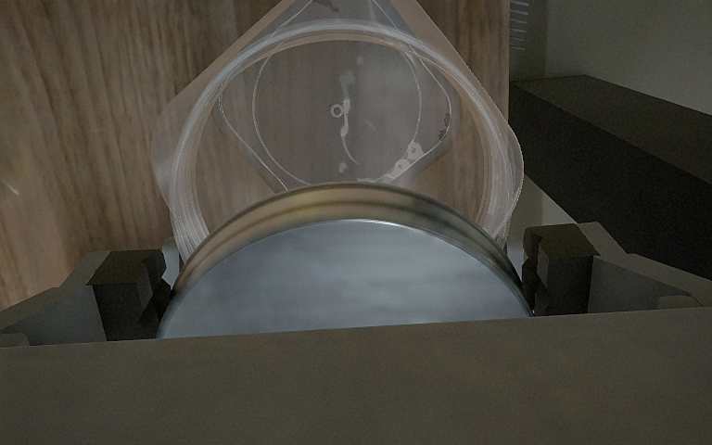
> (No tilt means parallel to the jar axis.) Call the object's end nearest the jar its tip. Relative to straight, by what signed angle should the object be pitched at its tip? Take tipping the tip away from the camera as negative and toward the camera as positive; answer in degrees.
-5°

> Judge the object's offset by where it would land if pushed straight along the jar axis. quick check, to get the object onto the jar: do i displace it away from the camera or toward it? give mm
toward the camera, 32 mm

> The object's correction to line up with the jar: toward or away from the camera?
Toward

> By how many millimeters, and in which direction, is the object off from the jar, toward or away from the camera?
32 mm away from the camera
